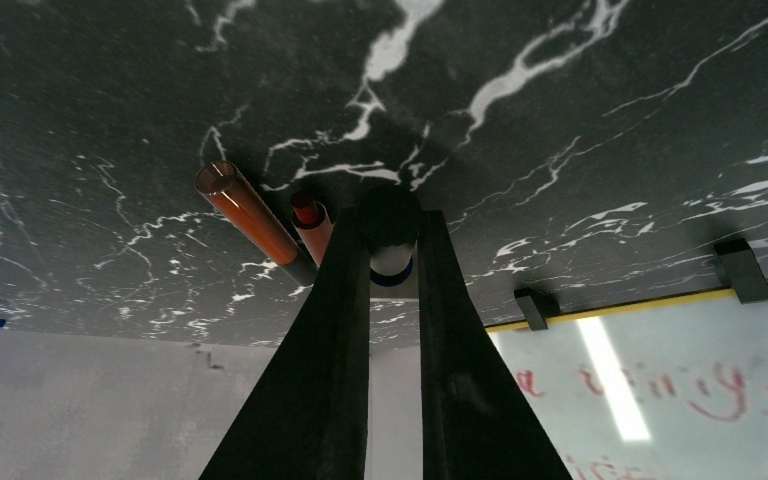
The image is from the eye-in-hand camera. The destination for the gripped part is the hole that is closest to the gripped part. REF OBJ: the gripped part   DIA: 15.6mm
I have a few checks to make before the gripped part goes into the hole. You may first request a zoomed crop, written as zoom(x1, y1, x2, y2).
zoom(300, 180, 430, 310)
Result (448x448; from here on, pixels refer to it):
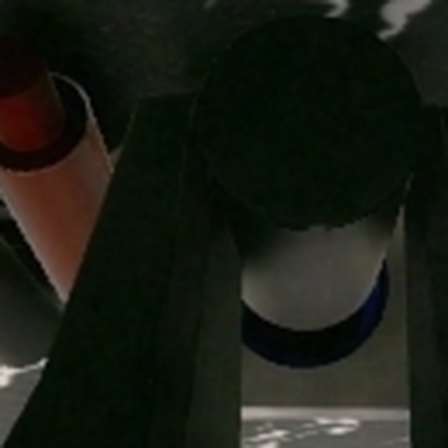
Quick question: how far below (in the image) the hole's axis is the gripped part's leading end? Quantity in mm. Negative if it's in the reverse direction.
0
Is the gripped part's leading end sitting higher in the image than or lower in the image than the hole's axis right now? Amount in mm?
0 mm
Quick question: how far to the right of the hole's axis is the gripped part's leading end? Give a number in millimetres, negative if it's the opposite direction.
0
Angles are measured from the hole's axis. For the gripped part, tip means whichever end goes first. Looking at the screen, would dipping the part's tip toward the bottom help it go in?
No
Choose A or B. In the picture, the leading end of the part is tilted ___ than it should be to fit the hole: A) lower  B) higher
A
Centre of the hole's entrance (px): [303, 281]
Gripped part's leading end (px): [304, 257]
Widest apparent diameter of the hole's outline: 151 px
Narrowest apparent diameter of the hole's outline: 148 px
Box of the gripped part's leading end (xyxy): [230, 186, 379, 331]
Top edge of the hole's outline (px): [302, 208]
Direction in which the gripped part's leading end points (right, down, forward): [0.01, 0.29, 0.96]
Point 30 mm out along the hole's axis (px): [308, 227]
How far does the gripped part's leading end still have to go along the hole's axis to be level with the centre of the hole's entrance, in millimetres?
Unclear when looking along the axis: roughly 14 to 27 mm. A side view would help.
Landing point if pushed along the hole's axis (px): [302, 282]
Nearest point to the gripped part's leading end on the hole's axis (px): [305, 256]
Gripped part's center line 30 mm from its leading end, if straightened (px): [311, 182]
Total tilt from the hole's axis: 3°
